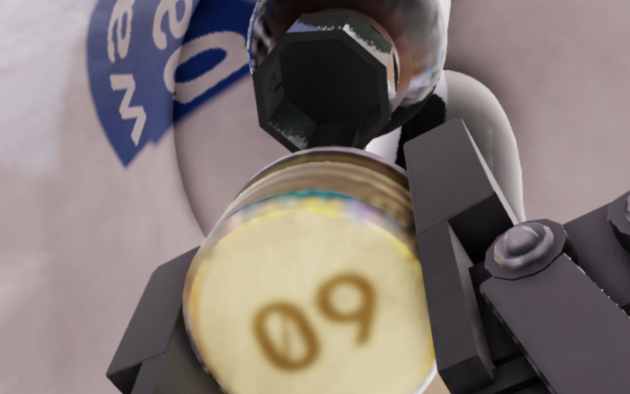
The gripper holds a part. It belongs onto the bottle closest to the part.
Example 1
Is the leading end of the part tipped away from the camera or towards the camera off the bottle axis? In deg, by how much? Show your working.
If it were straight, the part would be seen about 31° from end-on
It's seen about 25° from end-on
Its tail end leans 31 - 25 = 6° towards the camera, so its leading end points away from the camera
So: 6° away

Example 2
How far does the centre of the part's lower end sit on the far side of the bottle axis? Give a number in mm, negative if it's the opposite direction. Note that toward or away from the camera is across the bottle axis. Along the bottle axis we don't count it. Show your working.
Leading end at [334, 252], bottle at [321, 97]
Gap along the axis ≈ 31.5 mm
Pushed straight on, it lands at [362, 153]
Its miss has a component of 38.0 px away from the camera
Scale that way ≈ 5.85 px/mm
Offset = 38.0 / 5.85 = 6.5 mm
So: 6.5

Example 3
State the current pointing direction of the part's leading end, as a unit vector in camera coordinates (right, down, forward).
[0.09, -0.28, 0.95]

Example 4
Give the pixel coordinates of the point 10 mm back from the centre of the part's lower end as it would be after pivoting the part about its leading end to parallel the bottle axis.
[321, 298]

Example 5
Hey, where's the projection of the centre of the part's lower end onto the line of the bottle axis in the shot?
[279, 180]
